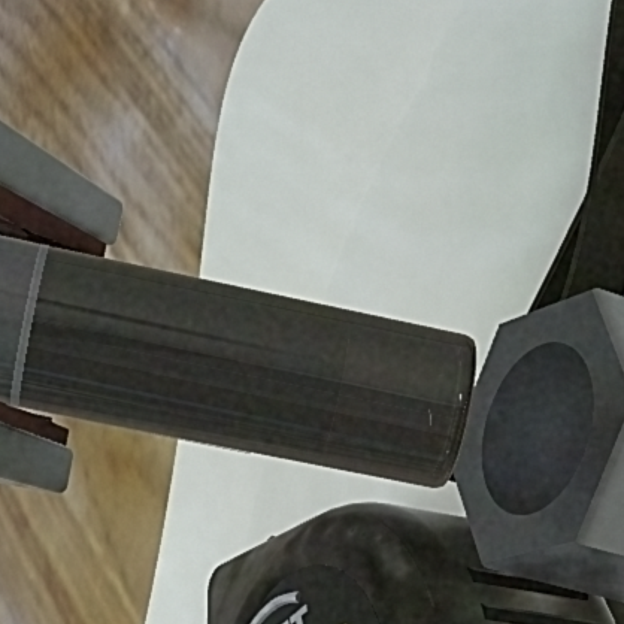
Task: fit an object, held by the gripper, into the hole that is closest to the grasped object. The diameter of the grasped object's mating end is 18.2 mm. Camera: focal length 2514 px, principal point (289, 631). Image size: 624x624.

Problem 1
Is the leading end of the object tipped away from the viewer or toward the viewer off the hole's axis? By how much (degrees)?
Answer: toward, 26 degrees
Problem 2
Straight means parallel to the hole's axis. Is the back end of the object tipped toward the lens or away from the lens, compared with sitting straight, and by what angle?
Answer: Away from the lens, 26°
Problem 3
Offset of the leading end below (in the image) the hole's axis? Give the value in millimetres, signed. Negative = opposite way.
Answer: 0.8
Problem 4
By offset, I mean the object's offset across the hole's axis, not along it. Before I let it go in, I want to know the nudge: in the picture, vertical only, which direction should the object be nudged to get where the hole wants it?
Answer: Up
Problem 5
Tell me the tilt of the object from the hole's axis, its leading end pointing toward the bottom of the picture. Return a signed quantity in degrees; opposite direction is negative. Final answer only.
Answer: -5
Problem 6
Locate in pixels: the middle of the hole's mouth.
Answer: (536, 428)
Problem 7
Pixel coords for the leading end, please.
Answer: (460, 413)
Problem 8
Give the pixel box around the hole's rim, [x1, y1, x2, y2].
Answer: [481, 342, 593, 515]
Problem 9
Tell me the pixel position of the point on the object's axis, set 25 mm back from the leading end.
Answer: (248, 370)
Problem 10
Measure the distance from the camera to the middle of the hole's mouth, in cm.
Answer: 29.9 cm
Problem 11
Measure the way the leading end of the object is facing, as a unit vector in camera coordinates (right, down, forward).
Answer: [0.98, 0.19, 0.08]
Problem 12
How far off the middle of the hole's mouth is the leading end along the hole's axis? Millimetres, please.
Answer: 11.0 mm
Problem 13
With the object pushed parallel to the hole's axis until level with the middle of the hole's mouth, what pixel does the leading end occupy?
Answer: (534, 435)
